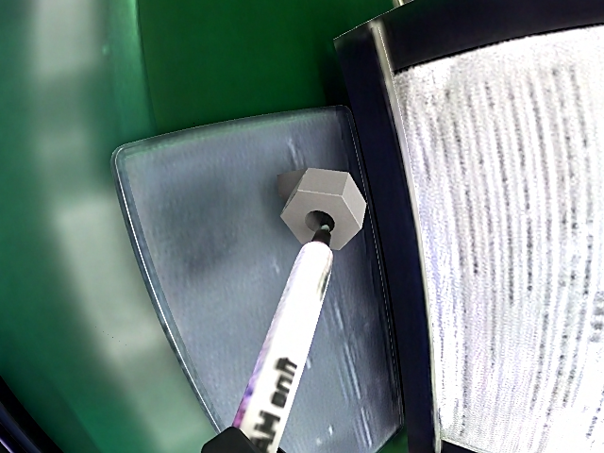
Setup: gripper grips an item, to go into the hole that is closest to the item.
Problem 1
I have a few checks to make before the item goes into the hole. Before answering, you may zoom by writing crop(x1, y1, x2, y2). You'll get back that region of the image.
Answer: crop(280, 190, 380, 290)
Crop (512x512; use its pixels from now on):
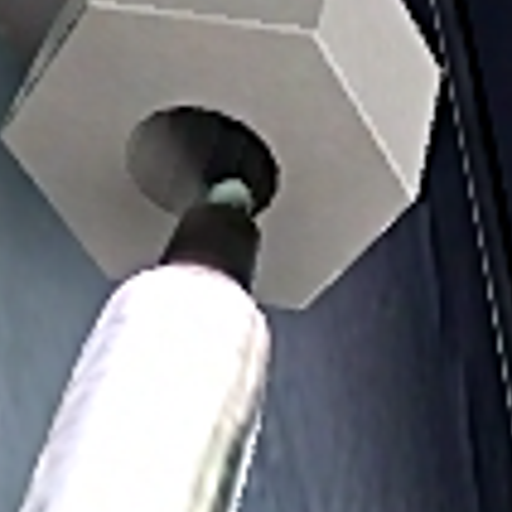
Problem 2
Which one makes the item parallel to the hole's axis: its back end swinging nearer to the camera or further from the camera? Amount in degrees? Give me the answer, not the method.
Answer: 0°
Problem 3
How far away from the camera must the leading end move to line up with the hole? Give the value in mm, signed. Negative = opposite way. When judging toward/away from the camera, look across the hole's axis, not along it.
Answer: -1
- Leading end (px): (234, 186)
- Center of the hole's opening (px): (201, 167)
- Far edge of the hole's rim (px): (184, 220)
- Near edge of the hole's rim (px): (219, 111)
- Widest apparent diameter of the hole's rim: 157 px
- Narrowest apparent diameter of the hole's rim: 112 px
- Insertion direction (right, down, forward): [0.27, -0.66, 0.70]
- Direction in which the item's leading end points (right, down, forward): [0.27, -0.67, 0.70]
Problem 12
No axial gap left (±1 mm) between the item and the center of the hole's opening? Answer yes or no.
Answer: Yes
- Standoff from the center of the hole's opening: 0 mm
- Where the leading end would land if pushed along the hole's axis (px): (234, 185)
